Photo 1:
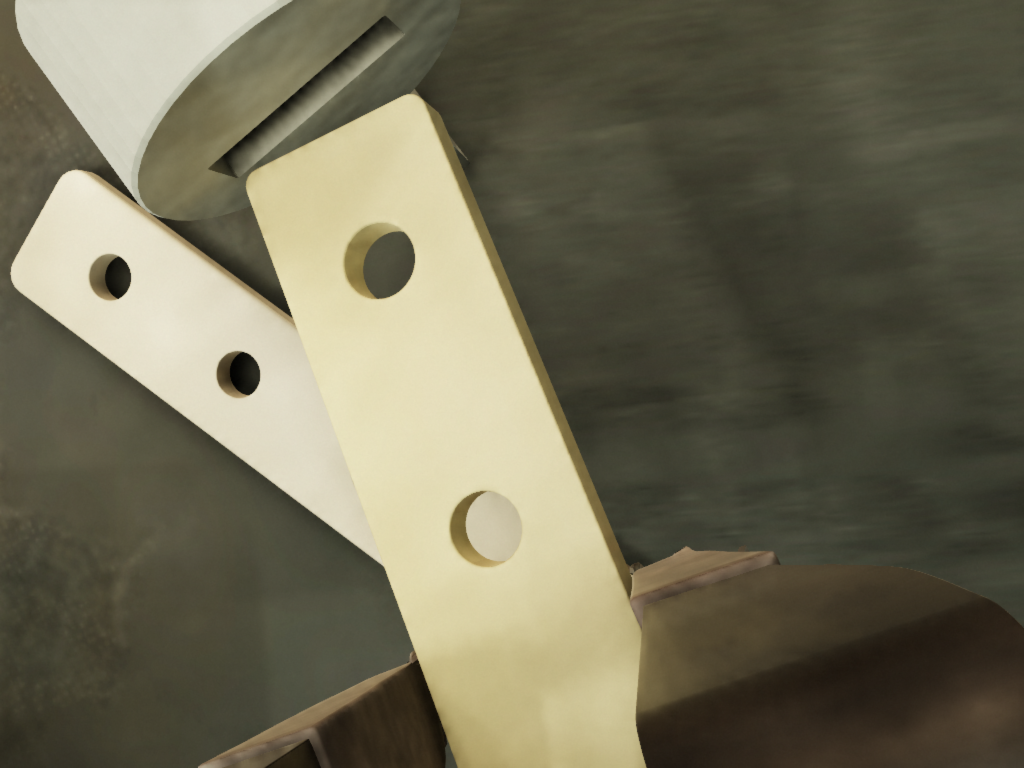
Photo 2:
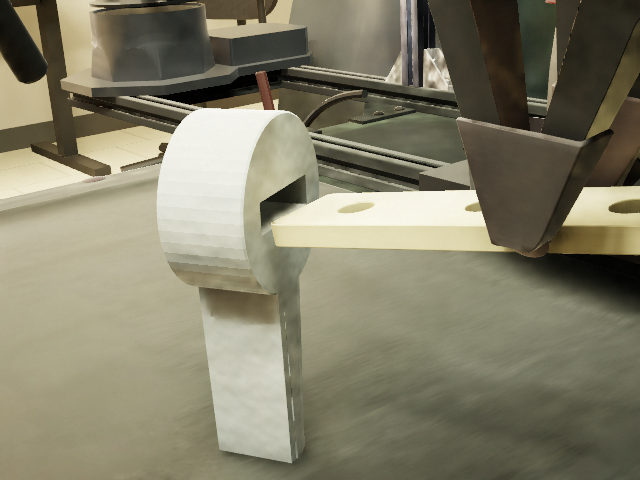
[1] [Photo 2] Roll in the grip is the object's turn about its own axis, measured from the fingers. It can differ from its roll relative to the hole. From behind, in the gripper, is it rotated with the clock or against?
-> against
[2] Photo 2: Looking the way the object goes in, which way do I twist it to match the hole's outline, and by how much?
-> Clockwise, 2°
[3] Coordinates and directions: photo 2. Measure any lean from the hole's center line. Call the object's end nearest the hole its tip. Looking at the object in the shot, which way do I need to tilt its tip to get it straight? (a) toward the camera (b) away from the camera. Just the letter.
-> a
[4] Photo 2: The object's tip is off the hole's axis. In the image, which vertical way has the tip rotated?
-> Down
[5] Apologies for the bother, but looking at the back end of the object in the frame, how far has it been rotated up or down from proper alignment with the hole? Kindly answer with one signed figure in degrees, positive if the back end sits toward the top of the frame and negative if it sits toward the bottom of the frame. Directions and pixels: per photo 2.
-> +4°
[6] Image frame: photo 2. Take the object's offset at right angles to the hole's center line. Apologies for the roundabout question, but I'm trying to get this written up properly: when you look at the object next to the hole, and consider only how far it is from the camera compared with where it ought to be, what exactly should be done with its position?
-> Move it closer to the camera
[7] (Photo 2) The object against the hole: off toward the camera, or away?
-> away
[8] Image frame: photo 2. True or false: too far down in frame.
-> True
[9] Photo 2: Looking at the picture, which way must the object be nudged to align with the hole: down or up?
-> Up
